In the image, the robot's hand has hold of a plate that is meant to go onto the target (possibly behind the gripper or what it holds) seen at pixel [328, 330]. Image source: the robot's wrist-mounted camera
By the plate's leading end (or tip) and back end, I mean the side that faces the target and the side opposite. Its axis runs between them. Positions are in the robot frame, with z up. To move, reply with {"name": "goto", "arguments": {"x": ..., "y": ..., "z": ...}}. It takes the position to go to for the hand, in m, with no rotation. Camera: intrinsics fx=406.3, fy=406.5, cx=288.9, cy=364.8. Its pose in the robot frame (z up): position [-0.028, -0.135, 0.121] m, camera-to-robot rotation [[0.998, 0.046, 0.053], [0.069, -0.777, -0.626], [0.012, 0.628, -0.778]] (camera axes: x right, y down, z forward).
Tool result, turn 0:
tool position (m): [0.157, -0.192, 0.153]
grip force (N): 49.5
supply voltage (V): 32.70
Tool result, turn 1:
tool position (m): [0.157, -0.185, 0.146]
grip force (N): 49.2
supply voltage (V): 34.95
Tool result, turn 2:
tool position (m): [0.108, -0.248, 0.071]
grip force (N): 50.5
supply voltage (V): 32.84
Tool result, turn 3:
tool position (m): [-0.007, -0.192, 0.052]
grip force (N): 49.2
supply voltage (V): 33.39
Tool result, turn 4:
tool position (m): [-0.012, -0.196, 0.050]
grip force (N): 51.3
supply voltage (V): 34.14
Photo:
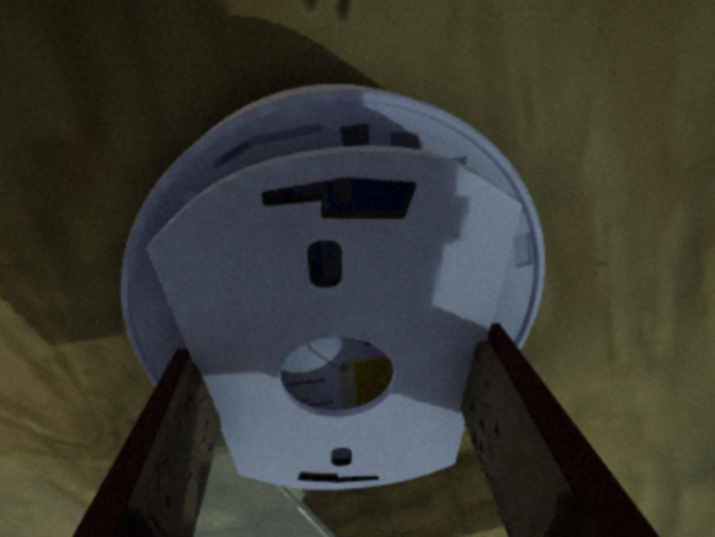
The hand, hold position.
{"name": "goto", "arguments": {"x": -0.012, "y": -0.196, "z": 0.050}}
